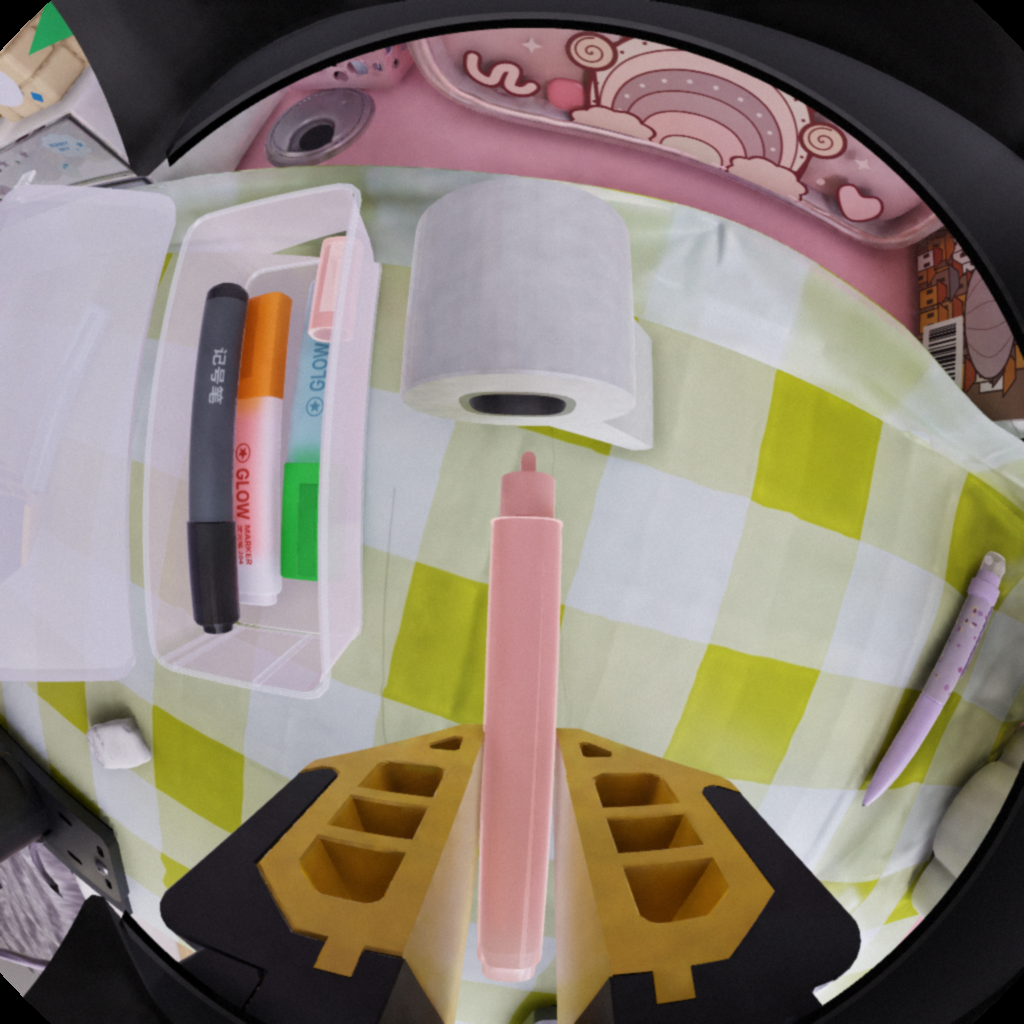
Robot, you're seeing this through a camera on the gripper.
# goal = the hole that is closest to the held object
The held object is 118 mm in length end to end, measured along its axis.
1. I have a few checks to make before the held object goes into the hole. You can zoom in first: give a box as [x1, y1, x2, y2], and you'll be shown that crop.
[350, 330, 710, 690]
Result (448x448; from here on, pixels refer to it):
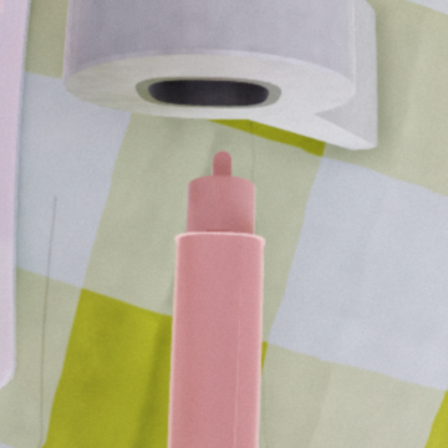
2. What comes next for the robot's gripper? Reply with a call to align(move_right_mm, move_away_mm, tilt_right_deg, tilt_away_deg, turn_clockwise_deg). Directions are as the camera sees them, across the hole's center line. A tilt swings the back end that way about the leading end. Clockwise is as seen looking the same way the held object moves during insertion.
align(-2.6, -4.1, 0, 15, 0)
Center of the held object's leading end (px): (222, 151)
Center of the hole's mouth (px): (208, 94)
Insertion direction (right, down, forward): [0.03, -1.00, -0.01]
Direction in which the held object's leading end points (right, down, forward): [0.04, -0.97, 0.25]
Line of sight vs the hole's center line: 78 degrees
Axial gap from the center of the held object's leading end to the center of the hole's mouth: 9.0 mm
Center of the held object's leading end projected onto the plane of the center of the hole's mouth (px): (224, 99)
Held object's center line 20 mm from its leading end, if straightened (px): (219, 268)
